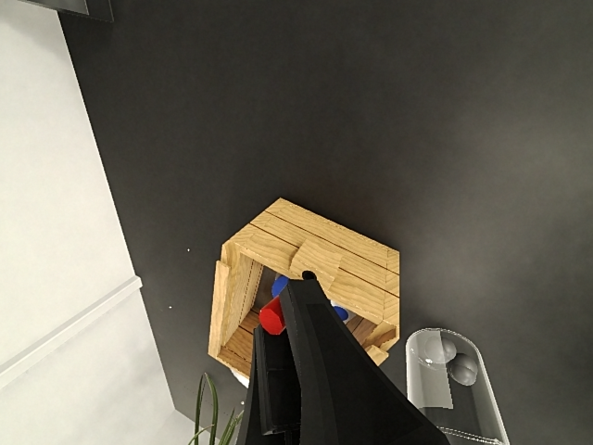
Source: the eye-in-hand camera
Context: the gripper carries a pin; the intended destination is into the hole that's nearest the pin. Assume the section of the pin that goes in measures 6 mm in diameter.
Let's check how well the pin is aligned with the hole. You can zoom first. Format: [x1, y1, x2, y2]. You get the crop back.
[270, 230, 370, 330]
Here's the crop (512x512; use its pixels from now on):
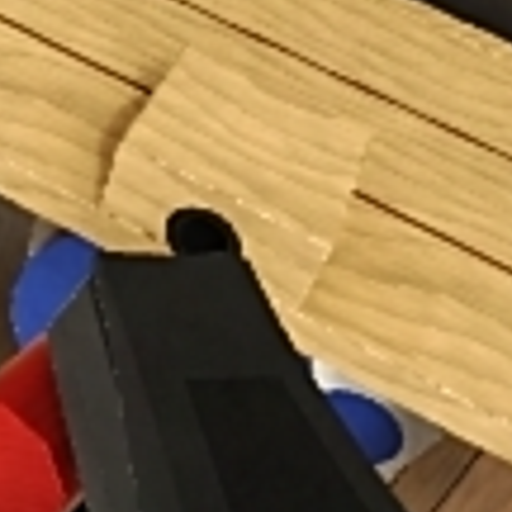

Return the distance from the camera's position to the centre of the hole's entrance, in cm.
15.5 cm

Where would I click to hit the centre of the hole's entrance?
(202, 239)

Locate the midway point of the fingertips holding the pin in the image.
(75, 391)

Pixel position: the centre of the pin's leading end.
(222, 261)

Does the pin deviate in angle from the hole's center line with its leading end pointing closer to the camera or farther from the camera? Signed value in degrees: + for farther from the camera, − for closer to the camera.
8

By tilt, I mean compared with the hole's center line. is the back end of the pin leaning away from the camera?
no

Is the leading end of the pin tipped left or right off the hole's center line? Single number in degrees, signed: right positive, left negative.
13

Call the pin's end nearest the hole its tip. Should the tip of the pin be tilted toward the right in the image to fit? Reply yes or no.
no

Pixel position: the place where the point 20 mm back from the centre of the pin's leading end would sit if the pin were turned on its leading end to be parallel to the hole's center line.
(168, 375)

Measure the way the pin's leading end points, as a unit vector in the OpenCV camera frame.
[0.53, -0.23, 0.82]

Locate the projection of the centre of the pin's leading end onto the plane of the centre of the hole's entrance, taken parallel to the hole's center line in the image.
(226, 252)

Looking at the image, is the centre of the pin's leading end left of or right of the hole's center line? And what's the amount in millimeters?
3.5 mm right

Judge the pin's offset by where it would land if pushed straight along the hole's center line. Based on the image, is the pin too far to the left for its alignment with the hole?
No
